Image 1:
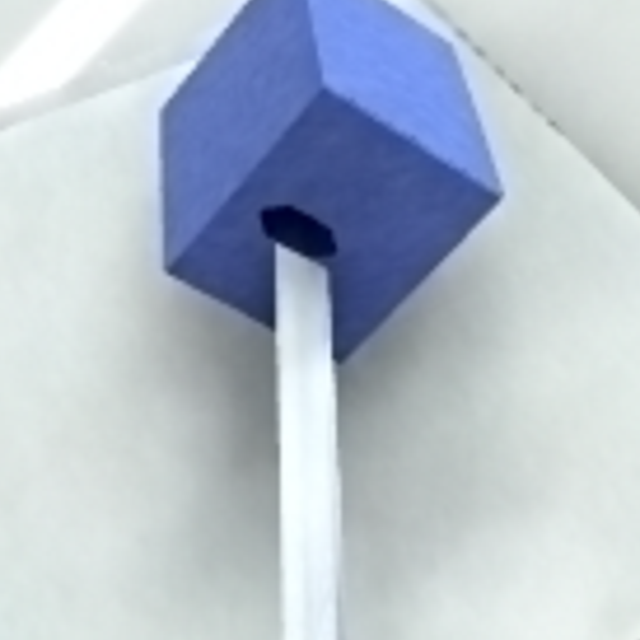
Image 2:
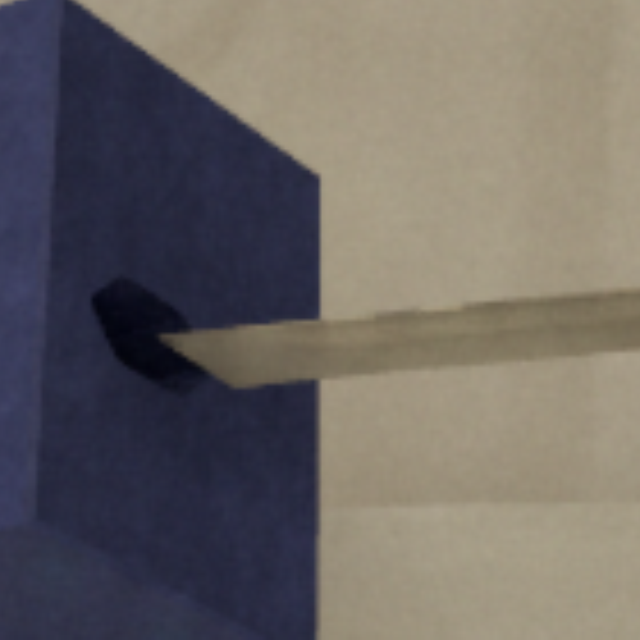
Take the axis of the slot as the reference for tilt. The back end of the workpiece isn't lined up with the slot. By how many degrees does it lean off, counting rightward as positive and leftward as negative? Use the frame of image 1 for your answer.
-4°

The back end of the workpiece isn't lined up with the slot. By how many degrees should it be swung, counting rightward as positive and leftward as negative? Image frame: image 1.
+4°

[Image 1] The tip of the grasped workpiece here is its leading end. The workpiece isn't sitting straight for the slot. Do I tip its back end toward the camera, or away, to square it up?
Toward

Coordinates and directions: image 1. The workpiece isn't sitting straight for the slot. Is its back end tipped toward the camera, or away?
Away

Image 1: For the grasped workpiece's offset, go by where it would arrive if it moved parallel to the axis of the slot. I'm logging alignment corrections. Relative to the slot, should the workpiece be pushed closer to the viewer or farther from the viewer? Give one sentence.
It should be pushed closer to the viewer.
